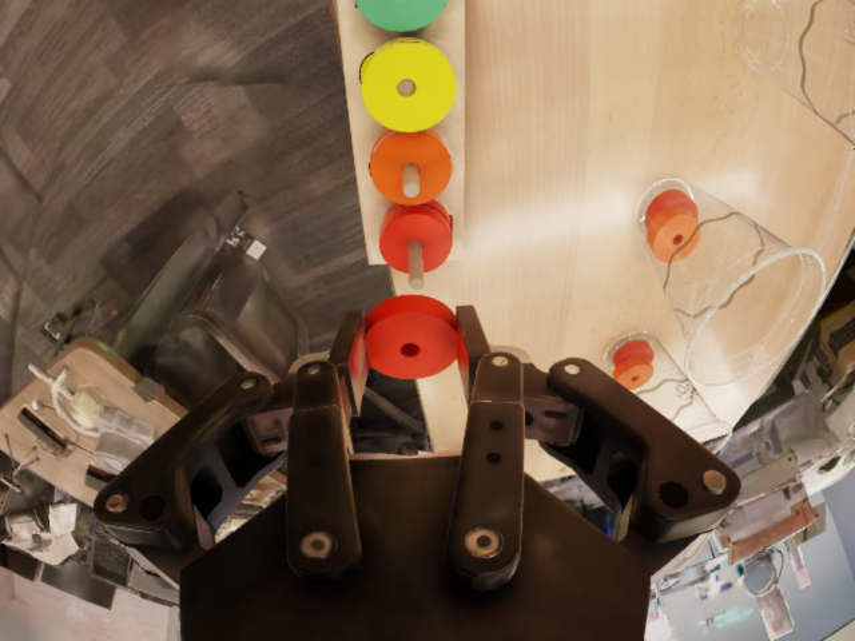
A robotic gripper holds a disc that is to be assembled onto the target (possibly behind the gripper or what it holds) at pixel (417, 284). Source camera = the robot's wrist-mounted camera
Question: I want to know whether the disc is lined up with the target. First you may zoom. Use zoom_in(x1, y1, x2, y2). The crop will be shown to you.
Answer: zoom_in(340, 220, 490, 370)
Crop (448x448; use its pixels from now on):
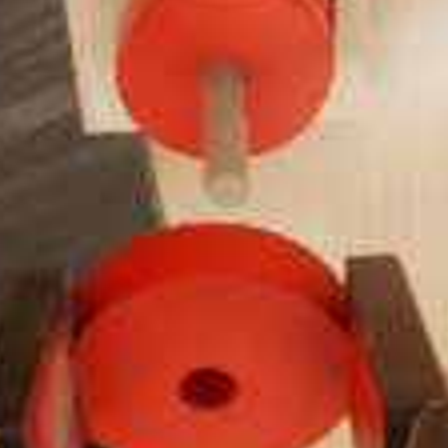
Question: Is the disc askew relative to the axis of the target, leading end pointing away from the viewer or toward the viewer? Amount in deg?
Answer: 0 deg
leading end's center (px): (210, 328)
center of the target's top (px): (228, 193)
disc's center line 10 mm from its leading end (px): (212, 385)
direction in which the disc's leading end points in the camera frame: [-0.05, -0.69, 0.72]
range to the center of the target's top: 18.0 cm
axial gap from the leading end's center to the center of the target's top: 29.6 mm
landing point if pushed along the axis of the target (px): (204, 186)
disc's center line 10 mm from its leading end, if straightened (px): (212, 385)
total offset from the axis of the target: 3.9 mm
